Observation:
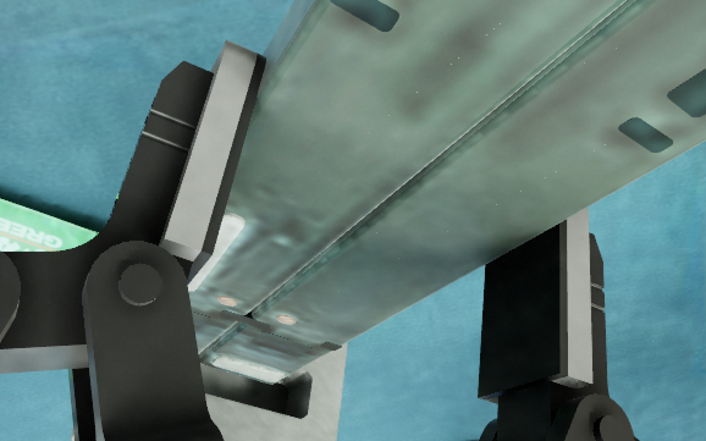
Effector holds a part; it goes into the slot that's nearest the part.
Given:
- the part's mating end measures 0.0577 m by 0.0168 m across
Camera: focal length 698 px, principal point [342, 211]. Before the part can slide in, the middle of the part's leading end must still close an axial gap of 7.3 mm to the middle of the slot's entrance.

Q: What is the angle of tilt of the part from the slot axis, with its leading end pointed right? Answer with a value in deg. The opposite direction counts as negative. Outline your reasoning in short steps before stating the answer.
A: Leading end at [198, 342]
50 mm back along its center line: [248, 298]
If it were straight, that would be at [255, 291]
The difference has a component of 7.2 px left
At about 3.41 px/mm, that's 7.2 / 3.41 = 2.1 mm
Its tail end leans asin(2.1 / 50) = 2° that way, so its leading end points right
=> 2
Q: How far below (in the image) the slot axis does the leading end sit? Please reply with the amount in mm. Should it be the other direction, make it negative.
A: -7.1
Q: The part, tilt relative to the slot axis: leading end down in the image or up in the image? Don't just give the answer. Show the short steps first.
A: Leading end at [198, 342]
50 mm back along its center line: [248, 298]
If it were straight, that would be at [255, 291]
The difference has a component of 8.6 px down in the image
At about 3.35 px/mm, that's 8.6 / 3.35 = 2.6 mm
Its tail end leans asin(2.6 / 50) = 3° that way, so its leading end points up in the image
=> up
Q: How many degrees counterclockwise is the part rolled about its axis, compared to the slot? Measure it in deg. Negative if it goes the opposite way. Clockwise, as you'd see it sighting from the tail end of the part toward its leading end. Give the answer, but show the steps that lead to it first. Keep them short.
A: Across its leading end, its midline runs from [115, 317] to [275, 365]
Matched to the slot, that would run from [115, 318] to [275, 363]
So it's rolled about 1° clockwise
=> -1
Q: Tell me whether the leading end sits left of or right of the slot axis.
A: left
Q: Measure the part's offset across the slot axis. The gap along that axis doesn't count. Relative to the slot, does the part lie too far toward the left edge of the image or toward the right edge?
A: It lies too far toward the left edge.
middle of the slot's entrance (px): [235, 375]
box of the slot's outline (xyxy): [147, 327, 313, 420]
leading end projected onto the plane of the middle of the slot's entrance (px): [191, 348]
